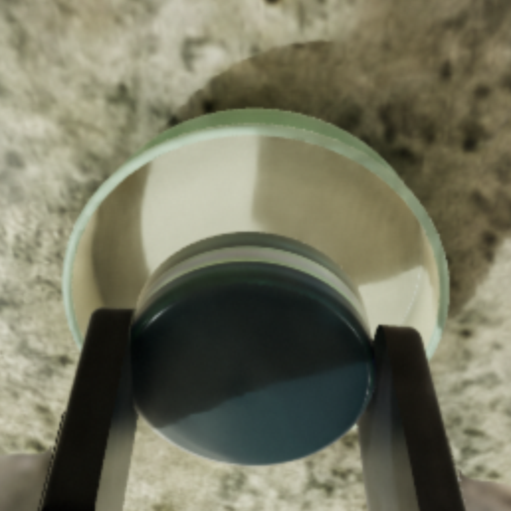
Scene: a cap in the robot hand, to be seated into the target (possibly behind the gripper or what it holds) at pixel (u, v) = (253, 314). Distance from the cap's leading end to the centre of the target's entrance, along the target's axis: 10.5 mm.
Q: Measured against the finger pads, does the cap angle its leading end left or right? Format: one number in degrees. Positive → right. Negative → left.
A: +1.7
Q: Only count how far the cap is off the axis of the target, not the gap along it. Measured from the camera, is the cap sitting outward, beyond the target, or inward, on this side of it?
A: Inward
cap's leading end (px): (250, 332)
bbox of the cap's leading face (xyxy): [135, 229, 367, 415]
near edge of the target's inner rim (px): (264, 135)
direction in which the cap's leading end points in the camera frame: [0.04, -0.56, 0.83]
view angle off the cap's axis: 37.7 degrees
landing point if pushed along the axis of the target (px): (252, 298)
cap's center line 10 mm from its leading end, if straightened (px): (248, 368)
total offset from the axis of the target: 0.0035 m
